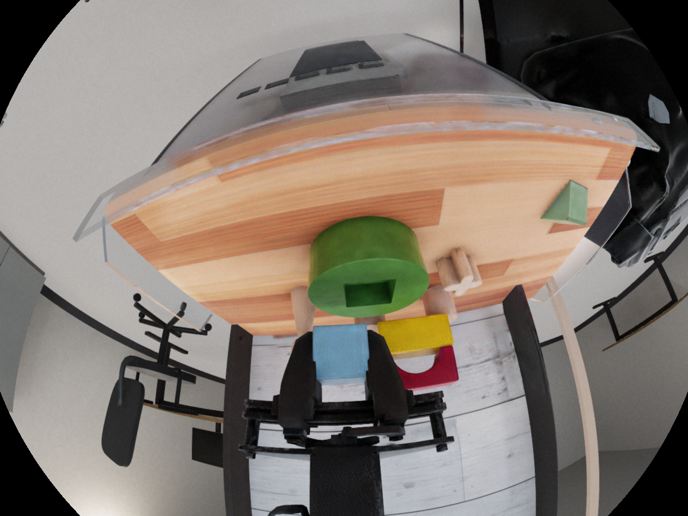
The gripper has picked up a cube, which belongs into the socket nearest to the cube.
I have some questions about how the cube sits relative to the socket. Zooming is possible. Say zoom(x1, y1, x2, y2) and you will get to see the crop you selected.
zoom(250, 200, 470, 420)
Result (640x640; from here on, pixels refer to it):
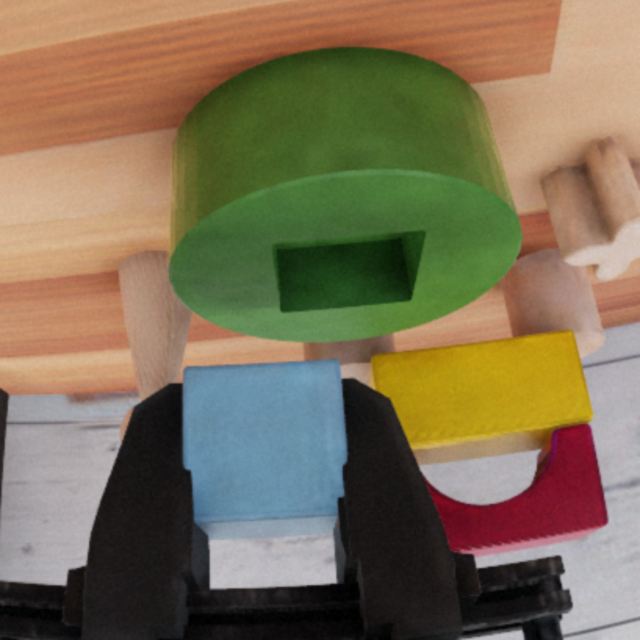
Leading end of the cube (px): x=264, y=387
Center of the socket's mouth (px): x=347, y=275
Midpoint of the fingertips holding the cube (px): x=266, y=416
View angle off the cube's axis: 71 degrees
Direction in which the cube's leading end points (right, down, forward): [-0.04, -0.81, 0.58]
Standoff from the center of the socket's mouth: 25.2 mm
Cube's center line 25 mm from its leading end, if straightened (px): x=271, y=510
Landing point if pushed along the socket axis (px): x=258, y=277

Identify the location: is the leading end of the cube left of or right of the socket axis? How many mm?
Left, 19.3 mm

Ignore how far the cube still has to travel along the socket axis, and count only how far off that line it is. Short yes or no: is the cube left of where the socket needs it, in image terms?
Yes

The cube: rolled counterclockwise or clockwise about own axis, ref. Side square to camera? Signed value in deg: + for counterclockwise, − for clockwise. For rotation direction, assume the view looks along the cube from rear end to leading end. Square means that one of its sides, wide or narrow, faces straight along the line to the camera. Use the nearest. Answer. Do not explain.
2

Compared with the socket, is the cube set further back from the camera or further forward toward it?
Further forward
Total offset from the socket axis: 19.6 mm
